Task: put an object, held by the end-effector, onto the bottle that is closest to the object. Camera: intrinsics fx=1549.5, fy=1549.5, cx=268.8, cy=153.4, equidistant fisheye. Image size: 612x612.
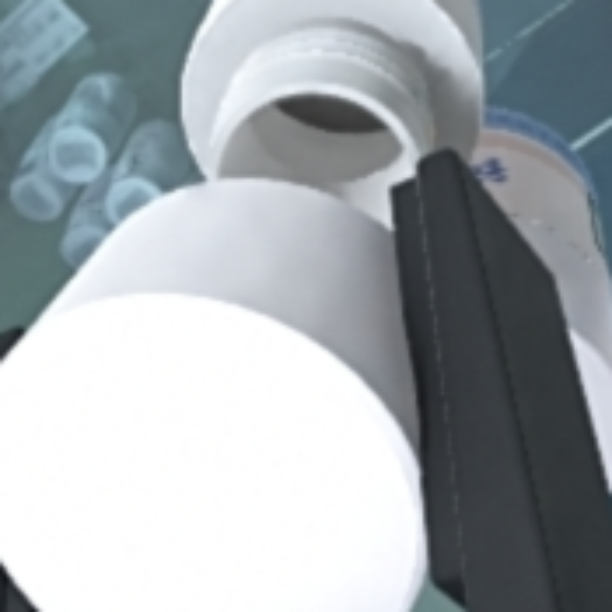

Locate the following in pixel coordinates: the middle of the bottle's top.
(315, 184)
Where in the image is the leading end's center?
(266, 369)
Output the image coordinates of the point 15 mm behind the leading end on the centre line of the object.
(225, 447)
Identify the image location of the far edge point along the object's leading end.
(229, 529)
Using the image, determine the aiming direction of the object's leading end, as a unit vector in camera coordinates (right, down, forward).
[0.24, -0.34, 0.91]
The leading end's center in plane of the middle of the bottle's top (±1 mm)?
no
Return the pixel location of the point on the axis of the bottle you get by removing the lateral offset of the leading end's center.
(279, 346)
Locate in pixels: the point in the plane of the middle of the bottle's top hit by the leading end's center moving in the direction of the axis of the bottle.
(304, 204)
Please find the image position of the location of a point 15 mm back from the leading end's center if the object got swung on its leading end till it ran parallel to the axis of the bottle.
(246, 456)
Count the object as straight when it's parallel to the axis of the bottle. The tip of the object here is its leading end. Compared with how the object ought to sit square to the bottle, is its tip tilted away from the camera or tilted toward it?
Away from the camera
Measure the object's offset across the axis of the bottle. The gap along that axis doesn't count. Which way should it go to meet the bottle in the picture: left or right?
Right
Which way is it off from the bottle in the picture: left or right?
Left
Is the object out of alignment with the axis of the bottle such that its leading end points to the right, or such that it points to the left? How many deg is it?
8° right
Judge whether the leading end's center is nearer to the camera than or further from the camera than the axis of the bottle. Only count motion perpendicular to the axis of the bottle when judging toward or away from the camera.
further
